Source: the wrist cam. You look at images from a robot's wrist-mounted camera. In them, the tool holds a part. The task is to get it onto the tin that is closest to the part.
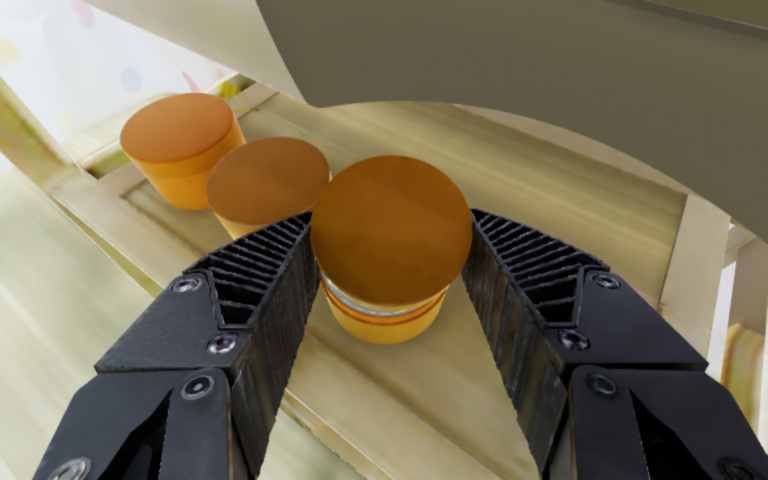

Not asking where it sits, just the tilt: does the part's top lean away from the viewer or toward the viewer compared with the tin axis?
Toward
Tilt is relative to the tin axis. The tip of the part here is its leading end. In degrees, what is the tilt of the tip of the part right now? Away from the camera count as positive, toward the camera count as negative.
+15°
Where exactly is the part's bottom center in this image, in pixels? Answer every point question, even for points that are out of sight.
(390, 236)
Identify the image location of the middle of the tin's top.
(385, 253)
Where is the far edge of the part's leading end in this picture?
(390, 170)
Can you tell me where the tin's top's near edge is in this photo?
(384, 317)
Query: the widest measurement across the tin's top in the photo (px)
134 px
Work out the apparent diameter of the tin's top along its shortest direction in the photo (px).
113 px
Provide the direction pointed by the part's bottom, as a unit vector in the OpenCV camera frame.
[0.02, 0.33, 0.94]
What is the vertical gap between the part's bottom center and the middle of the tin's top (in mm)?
11.1 mm
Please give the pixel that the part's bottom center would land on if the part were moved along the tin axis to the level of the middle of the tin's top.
(390, 253)
